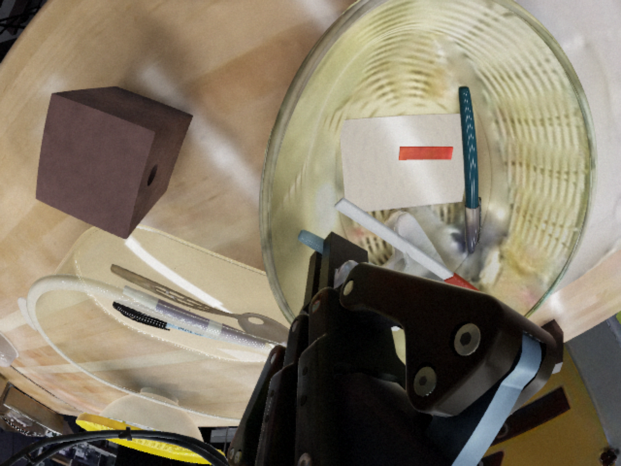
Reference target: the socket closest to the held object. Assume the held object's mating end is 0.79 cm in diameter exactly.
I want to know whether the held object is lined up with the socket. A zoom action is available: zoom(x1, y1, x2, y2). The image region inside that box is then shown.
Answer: zoom(80, 80, 350, 350)
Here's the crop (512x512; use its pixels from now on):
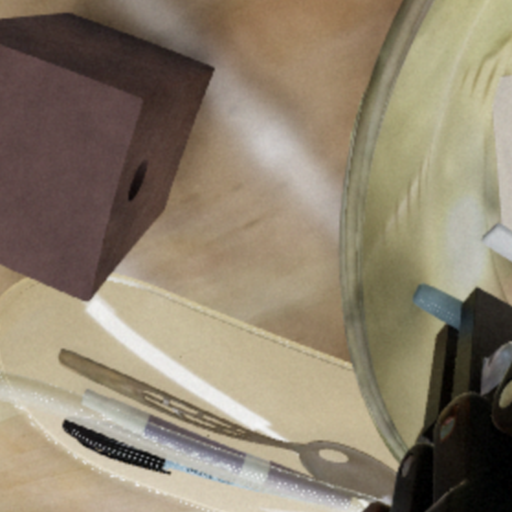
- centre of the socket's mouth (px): (138, 179)
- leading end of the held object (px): (415, 291)
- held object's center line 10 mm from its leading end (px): (450, 310)
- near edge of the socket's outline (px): (133, 178)
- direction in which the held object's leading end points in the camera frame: [-0.86, -0.47, -0.20]
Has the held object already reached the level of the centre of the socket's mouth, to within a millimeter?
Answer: no
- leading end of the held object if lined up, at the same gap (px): (418, 292)
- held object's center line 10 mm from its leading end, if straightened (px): (450, 305)
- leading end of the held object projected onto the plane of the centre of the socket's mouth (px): (140, 181)
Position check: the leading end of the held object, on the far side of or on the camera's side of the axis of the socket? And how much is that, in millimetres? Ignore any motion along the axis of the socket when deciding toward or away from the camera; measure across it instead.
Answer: 3 mm to the far side
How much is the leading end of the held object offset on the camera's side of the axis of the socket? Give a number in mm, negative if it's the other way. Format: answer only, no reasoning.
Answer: -3
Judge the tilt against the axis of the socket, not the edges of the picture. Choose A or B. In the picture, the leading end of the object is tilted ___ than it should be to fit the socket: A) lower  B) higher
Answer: B
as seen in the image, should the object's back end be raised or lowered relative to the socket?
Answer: it should be raised.
